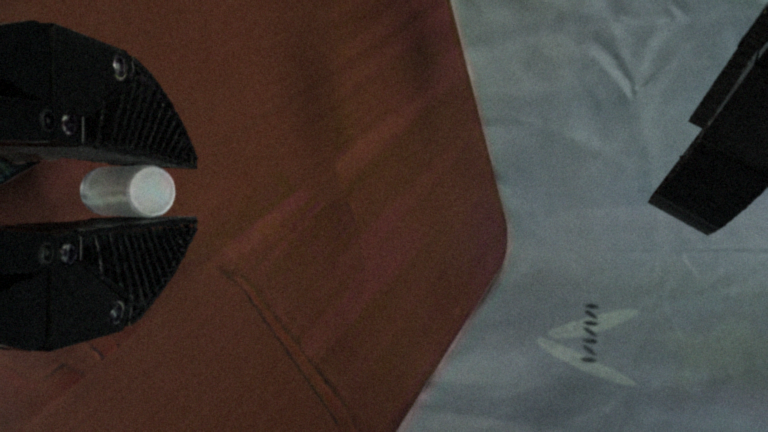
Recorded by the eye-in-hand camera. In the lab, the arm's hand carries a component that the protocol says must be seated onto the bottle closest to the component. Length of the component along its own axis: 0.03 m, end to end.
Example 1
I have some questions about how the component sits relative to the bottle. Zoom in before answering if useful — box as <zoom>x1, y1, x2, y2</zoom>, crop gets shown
<zoom>0, 80, 200, 280</zoom>
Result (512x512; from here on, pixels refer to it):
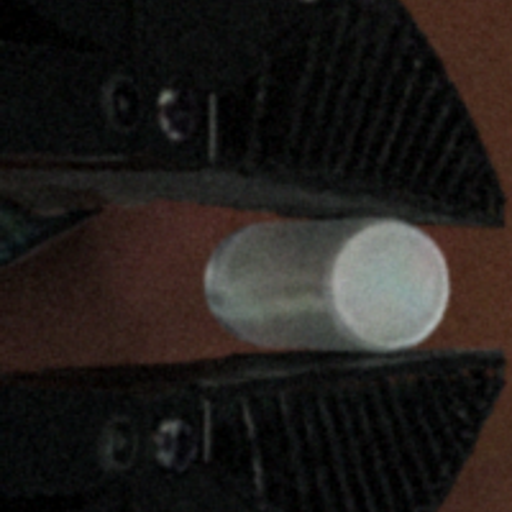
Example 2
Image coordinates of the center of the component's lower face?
(269, 284)
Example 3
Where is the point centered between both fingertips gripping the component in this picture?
(411, 286)
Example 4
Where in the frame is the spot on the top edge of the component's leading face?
(263, 222)
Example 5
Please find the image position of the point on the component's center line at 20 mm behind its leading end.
(348, 285)
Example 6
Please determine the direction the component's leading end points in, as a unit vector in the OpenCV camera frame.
[-0.78, -0.03, 0.63]
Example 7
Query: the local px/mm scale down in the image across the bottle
7.5
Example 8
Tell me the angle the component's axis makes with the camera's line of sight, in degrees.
25
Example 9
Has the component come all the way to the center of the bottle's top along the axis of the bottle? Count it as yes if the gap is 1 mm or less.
No
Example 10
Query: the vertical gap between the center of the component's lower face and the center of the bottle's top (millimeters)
23.9
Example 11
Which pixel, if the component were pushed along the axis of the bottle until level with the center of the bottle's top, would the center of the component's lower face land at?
(179, 284)
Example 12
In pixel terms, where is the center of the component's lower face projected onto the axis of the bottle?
(217, 152)
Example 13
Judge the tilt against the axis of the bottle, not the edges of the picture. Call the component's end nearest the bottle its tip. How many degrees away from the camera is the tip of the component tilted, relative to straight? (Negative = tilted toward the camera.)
3°
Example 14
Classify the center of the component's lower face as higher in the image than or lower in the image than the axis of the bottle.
Lower
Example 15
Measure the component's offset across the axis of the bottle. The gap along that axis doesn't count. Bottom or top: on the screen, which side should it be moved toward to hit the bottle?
top
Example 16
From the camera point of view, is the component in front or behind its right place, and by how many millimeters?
Behind, 4.9 mm
